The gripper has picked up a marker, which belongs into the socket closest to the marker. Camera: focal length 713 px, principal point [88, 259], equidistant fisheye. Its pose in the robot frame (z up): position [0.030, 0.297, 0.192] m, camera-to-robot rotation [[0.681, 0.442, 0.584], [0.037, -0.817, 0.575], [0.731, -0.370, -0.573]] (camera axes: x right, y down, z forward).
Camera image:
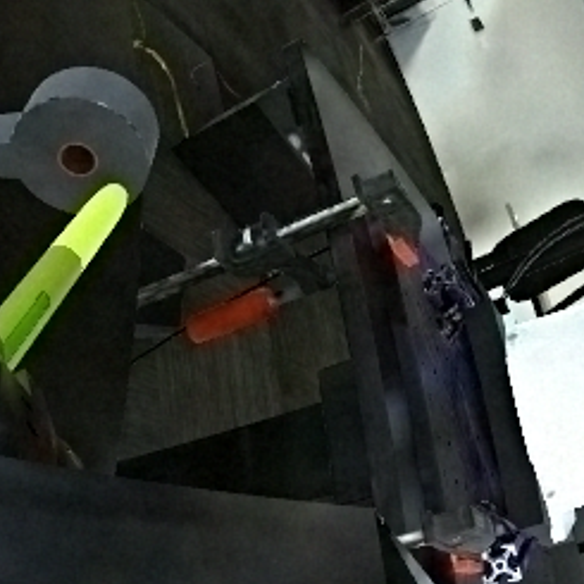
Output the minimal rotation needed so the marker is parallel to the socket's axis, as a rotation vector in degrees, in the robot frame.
[2, -1, 13]

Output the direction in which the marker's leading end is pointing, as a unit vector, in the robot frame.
[0.49, 0.87, -0.03]

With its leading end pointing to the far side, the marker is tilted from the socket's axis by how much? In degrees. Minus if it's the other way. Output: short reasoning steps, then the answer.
Leading end at [116, 194]
50 mm back along its center line: [64, 261]
If it were straight, that would be at [83, 290]
The difference has a component of 16.9 px to the near side
At about 2.29 px/mm, that's 16.9 / 2.29 = 7.4 mm
Its rear end leans asin(7.4 / 50) = 9° that way, so its leading end points to the far side
=> 9

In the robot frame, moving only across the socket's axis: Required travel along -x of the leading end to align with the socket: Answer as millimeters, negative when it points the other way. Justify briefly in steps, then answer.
Move right ≈ -17.8 mm, along [0.81, -0.24, 0.53]
Move to the far side ≈ 1.7 mm, along [0.51, -0.15, -0.85]
x: -17.8 × 0.81 + 1.7 × 0.51 = -13.6 mm
=> 13.6

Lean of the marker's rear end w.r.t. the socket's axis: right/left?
Left

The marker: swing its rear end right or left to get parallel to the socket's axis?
Right
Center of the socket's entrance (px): [77, 159]
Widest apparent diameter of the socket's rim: 35 px
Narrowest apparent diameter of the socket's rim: 28 px
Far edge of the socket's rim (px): [73, 172]
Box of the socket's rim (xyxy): [60, 144, 94, 174]
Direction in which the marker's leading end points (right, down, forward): [0.35, -0.48, 0.81]
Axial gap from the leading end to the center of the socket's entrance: 13.4 mm
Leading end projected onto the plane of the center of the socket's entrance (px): [123, 173]
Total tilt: 13 deg
